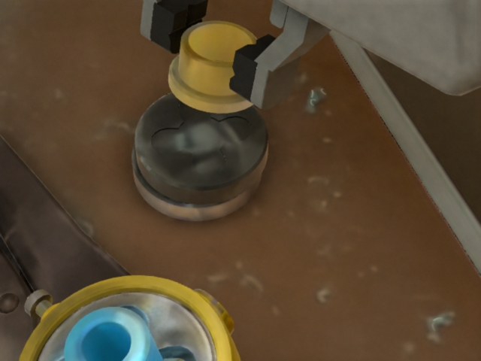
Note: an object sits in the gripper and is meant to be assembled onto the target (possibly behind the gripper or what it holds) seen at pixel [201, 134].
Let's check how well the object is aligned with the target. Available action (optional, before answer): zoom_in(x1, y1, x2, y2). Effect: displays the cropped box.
zoom_in(60, 0, 360, 300)
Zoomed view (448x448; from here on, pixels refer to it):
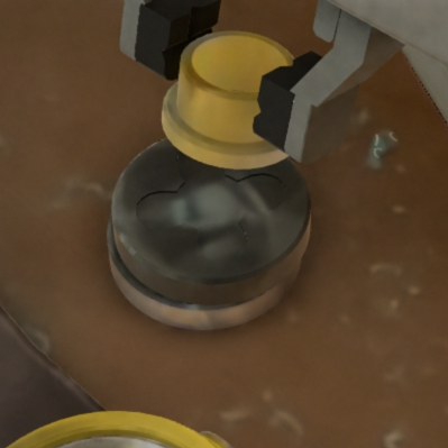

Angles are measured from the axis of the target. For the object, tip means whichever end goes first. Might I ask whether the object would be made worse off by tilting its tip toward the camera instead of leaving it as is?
Yes

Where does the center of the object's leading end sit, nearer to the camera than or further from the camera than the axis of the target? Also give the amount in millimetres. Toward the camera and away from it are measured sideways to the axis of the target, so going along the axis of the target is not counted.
further, 3.4 mm

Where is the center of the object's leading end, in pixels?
(232, 124)

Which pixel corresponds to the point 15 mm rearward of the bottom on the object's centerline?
(238, 72)

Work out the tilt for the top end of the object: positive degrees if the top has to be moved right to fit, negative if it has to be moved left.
-6°

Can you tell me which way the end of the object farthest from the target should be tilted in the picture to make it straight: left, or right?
Left

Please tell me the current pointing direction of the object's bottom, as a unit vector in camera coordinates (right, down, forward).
[-0.11, 0.73, 0.67]

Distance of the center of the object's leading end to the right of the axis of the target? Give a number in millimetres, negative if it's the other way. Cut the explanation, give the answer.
+5.7

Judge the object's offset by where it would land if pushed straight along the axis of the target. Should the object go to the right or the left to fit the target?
It should go to the left.

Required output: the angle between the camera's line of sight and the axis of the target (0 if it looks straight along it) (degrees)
39°

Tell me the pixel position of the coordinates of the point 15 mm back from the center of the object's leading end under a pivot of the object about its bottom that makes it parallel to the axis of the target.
(231, 80)

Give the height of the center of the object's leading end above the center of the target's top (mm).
24.8 mm

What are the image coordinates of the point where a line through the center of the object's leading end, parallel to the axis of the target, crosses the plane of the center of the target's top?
(233, 190)

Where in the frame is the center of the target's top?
(211, 201)

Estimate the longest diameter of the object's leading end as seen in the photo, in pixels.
141 px

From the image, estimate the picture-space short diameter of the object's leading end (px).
86 px
